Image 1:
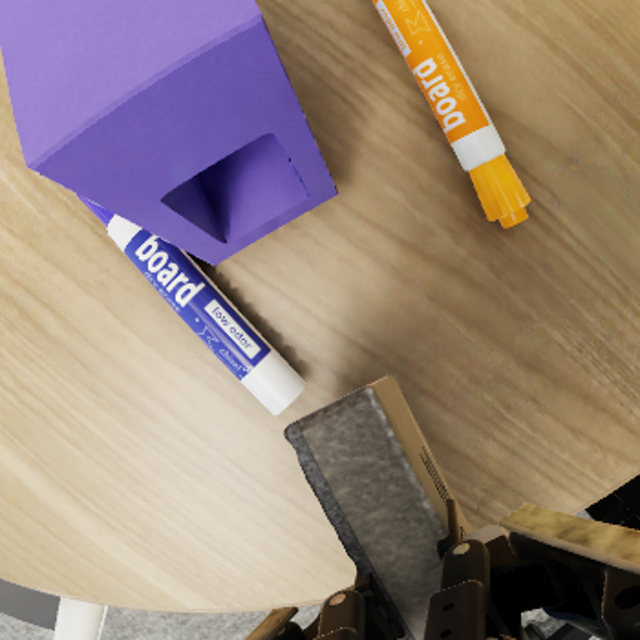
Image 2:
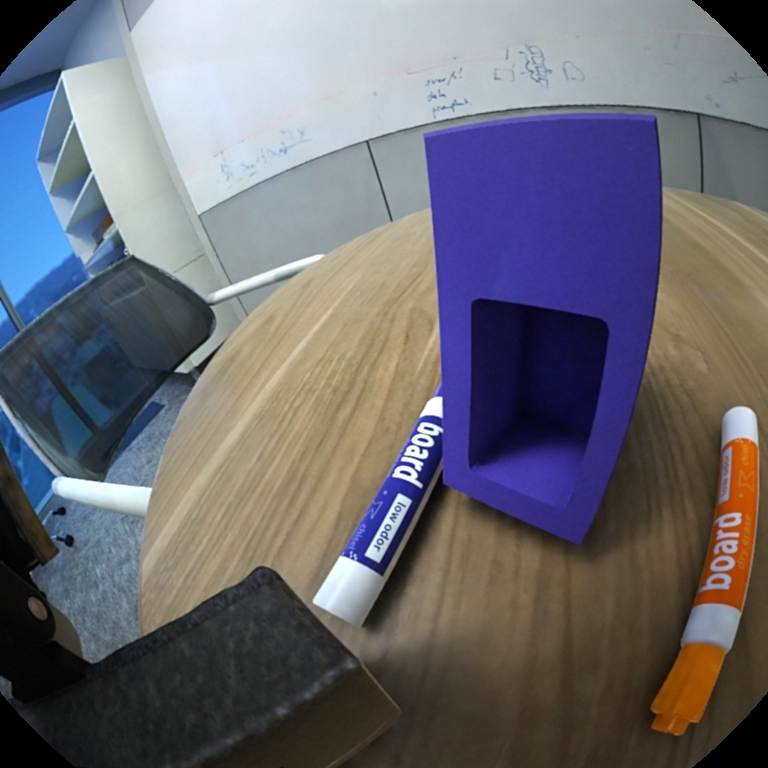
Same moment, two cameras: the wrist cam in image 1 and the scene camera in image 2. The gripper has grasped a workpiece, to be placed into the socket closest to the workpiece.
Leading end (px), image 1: [342, 397]
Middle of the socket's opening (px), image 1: [245, 196]
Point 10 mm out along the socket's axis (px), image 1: [259, 226]
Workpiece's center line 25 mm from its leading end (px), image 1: [376, 465]
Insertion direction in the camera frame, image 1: [-0.49, -0.87, 0.04]
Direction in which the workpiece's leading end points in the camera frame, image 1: [-0.44, -0.90, 0.03]
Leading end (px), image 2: [344, 653]
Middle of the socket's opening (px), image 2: [527, 413]
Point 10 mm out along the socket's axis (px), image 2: [510, 434]
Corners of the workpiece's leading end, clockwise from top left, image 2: [269, 559], [363, 661], [405, 713], [335, 649]
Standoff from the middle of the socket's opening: 61 mm
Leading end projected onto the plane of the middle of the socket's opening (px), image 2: [492, 499]
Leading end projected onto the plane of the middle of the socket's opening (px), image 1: [257, 236]

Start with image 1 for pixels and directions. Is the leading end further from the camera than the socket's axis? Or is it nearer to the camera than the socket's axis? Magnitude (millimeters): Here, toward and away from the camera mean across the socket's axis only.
35 mm further

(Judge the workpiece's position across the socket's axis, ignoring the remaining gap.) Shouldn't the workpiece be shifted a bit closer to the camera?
Yes

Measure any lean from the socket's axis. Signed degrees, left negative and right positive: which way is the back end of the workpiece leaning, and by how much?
-2.7°

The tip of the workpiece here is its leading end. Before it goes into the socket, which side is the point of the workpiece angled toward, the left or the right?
It's angled toward the right.

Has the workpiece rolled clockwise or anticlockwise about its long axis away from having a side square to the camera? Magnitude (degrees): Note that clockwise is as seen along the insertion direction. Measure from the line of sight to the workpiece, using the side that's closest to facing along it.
13.5° anticlockwise

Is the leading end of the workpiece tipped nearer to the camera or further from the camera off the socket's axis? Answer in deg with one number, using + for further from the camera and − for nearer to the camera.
-1.0

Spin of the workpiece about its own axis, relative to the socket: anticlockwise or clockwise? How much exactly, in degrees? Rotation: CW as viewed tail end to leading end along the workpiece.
5.3° anticlockwise
